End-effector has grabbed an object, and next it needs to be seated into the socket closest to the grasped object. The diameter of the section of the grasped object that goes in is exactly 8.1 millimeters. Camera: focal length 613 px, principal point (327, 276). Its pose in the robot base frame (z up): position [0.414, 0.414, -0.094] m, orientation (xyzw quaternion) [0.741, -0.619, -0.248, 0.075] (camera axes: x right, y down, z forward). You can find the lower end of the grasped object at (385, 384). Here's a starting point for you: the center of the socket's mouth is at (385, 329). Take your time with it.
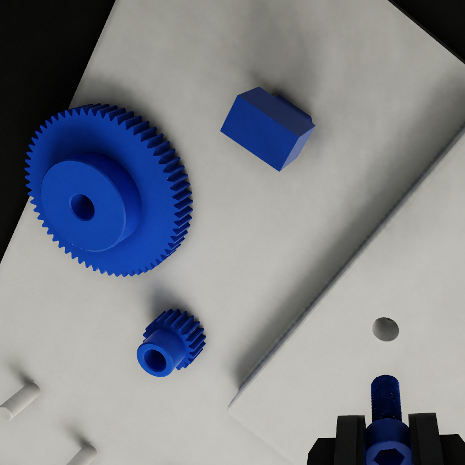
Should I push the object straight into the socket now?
Not yet. Swing the object's back end 14° to the left, pivoting on its leading end. Move the object 5.7 mm to the left and 1.6 mm further from the camera. Then push it straight in.

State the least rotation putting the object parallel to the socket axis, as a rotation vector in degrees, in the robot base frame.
[-14, 3, 0]

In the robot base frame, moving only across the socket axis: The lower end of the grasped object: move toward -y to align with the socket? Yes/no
no

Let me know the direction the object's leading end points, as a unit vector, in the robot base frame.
[0.05, 0.24, -0.97]

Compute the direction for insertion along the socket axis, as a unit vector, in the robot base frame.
[0.00, 0.00, -1.00]

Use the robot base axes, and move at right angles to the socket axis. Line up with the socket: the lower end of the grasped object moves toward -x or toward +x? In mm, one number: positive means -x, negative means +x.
0.8

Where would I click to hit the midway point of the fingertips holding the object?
(388, 461)

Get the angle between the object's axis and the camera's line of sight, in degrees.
40

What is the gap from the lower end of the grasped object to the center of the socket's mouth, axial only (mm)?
30.7

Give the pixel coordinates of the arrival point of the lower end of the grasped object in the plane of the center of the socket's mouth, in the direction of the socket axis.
(402, 331)

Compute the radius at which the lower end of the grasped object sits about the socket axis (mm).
5.9
